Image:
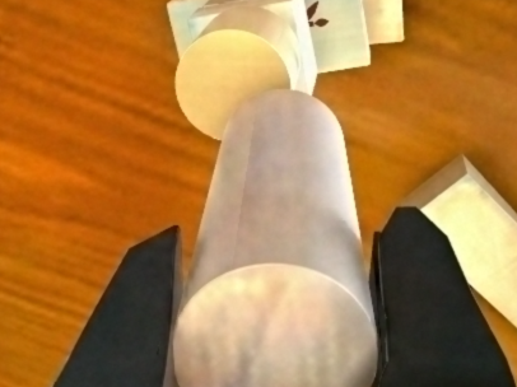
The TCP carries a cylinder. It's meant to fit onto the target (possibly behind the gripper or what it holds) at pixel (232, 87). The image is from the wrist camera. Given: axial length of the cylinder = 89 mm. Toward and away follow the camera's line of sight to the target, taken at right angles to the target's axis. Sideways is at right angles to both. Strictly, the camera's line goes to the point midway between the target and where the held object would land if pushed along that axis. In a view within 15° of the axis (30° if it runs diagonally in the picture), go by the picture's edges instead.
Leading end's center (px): (283, 147)
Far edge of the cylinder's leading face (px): (262, 199)
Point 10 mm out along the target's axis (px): (226, 99)
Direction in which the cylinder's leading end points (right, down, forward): [0.01, -0.35, 0.94]
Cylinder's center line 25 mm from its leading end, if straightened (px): (272, 188)
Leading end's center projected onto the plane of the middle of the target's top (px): (286, 135)
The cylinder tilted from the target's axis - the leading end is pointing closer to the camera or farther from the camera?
Farther
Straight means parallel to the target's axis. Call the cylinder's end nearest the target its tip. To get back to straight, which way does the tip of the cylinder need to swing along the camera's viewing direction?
Toward the camera
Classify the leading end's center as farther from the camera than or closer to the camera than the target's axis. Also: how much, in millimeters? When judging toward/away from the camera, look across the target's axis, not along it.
6.7 mm farther
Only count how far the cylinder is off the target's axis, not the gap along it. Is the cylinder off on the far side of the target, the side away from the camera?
Yes
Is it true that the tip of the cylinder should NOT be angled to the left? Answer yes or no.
yes
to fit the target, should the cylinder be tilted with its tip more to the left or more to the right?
right
